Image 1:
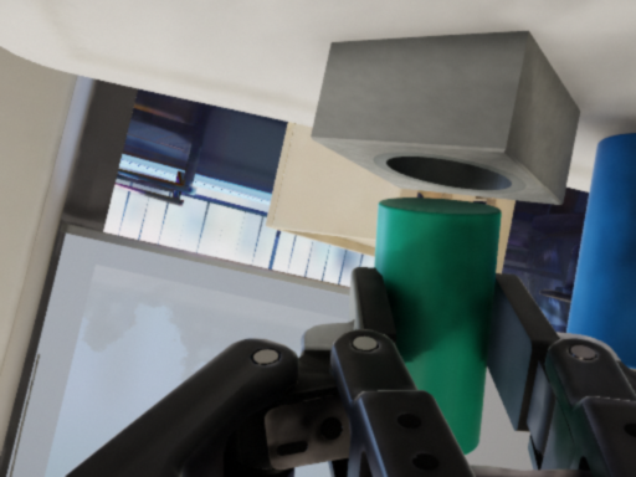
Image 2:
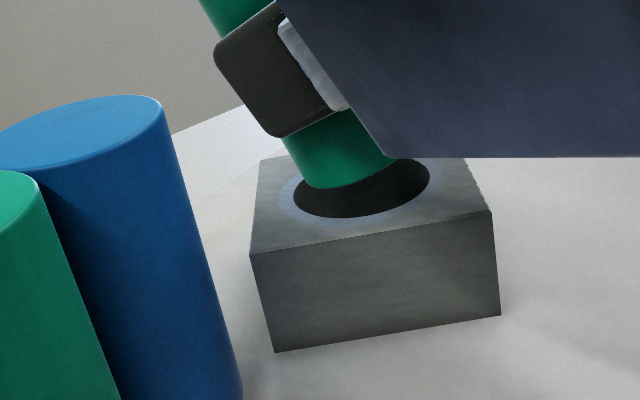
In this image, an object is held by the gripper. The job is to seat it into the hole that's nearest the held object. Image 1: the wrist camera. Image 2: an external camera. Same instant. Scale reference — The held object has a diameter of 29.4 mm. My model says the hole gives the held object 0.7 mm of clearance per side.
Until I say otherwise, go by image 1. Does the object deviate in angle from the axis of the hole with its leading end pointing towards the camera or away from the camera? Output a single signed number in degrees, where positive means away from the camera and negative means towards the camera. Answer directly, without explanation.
-16
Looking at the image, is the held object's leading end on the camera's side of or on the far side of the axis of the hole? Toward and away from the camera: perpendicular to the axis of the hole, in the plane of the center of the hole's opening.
Camera's side
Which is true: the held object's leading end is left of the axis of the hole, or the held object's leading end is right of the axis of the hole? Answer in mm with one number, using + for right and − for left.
-1
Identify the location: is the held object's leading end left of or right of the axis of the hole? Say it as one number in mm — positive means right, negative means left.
-1
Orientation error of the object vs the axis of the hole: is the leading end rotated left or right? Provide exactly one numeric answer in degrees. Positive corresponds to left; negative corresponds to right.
7
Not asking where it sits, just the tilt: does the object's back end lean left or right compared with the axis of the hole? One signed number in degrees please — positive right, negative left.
7
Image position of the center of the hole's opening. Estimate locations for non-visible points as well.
[447, 174]
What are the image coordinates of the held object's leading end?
[439, 205]
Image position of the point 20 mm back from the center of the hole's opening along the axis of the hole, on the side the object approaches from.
[431, 253]
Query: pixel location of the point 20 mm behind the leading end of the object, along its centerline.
[432, 285]
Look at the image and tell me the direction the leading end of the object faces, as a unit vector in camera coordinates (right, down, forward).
[0.05, -0.98, -0.18]
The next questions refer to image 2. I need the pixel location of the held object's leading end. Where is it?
[365, 149]
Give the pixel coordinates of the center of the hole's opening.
[360, 184]
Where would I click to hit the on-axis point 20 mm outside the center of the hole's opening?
[345, 100]
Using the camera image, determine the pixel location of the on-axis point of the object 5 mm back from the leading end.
[354, 130]
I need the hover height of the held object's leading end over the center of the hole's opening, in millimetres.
8
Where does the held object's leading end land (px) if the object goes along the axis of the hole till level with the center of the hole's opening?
[371, 183]
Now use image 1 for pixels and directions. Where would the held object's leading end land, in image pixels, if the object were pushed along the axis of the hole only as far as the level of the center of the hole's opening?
[445, 172]
